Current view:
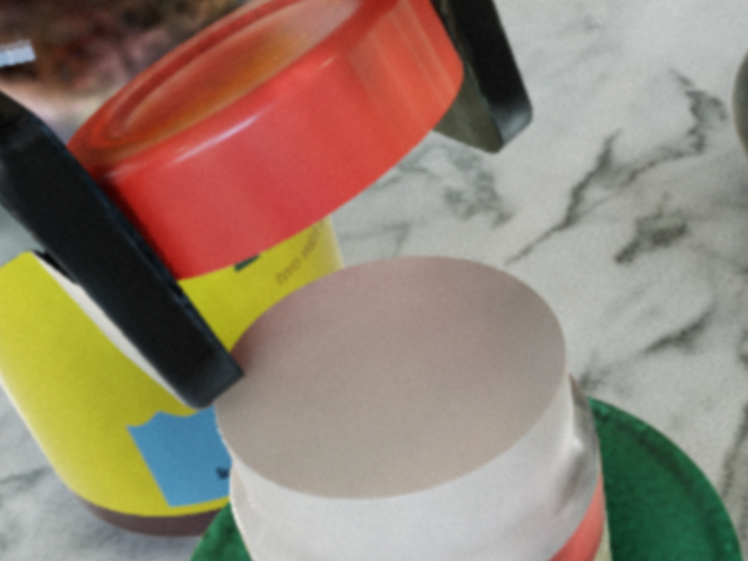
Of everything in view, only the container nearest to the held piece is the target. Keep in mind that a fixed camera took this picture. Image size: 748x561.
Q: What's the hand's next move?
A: Swing the held piece's upper end 18° right and 13° towards the camera, pivoting on its leading end. Move the held piece 3.7 mm right and 20.4 mm towards the camera. Then slide it straight on.
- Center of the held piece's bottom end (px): (297, 158)
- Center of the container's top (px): (390, 363)
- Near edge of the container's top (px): (428, 490)
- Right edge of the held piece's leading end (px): (460, 59)
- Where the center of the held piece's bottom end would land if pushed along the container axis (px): (329, 267)
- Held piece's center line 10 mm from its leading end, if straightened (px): (273, 79)
